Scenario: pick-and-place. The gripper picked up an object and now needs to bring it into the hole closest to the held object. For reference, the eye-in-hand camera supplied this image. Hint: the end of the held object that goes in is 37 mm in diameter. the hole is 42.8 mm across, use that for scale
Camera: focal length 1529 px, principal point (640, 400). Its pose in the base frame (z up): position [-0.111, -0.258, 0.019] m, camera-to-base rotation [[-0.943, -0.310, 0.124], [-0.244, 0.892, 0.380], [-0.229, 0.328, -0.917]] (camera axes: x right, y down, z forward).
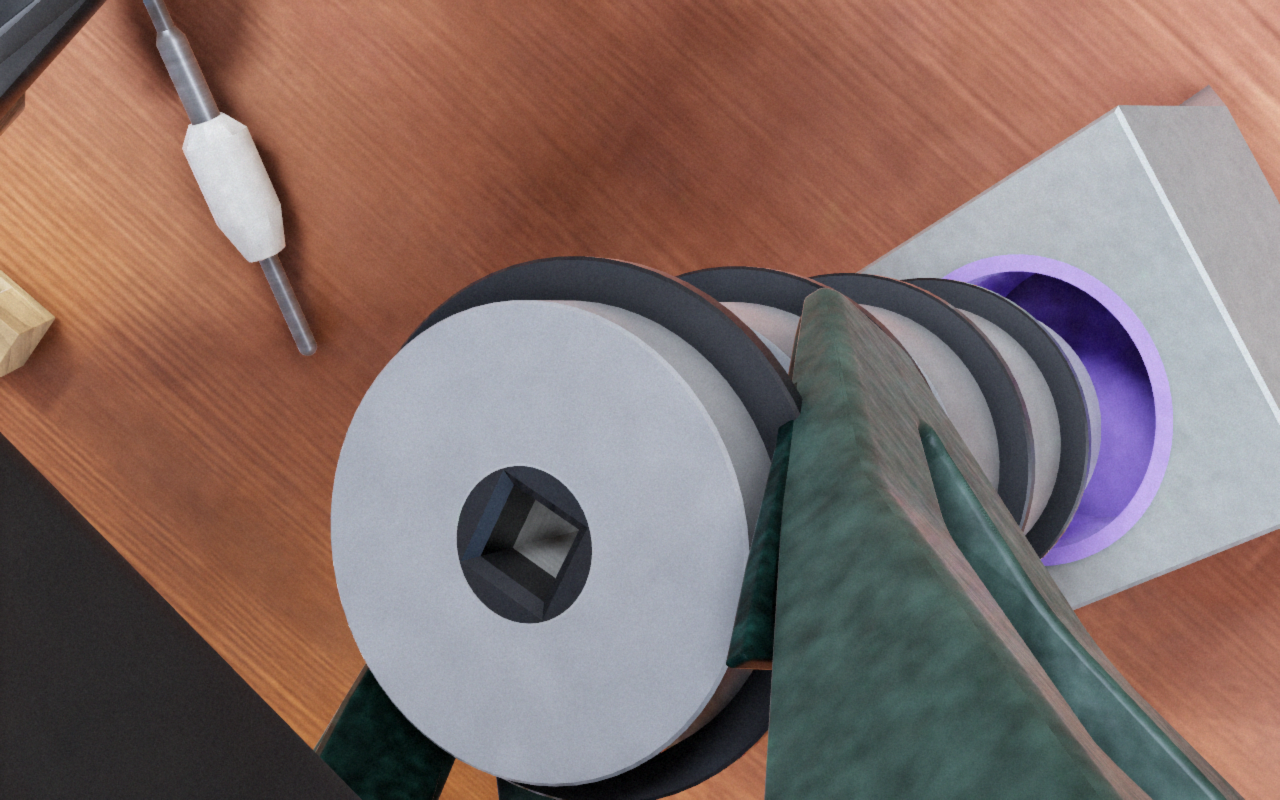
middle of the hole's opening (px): (1018, 411)
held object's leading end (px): (976, 426)
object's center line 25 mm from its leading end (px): (929, 438)
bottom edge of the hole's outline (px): (1063, 546)
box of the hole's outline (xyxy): [896, 271, 1155, 548]
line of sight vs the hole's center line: 28°
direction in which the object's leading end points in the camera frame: [0.46, -0.05, 0.89]
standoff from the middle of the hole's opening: 5.3 mm
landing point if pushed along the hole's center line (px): (993, 421)

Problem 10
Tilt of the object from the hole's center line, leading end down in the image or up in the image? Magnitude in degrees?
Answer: 1° down

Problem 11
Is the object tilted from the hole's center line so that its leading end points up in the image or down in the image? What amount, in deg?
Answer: 1° down

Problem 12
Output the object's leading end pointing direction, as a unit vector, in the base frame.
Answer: [-0.30, 0.18, -0.94]

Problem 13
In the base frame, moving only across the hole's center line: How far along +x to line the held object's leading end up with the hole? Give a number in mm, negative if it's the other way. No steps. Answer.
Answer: -2.9

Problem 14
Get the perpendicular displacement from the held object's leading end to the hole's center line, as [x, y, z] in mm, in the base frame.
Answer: [-2.9, -3.2, 1.6]

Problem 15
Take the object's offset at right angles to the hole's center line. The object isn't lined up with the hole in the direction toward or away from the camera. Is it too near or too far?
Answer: Too far

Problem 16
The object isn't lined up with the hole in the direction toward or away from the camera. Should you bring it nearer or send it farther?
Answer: Nearer

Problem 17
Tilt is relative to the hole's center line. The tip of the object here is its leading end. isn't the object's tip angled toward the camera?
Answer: no

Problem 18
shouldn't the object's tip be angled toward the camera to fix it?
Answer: yes
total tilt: 15°
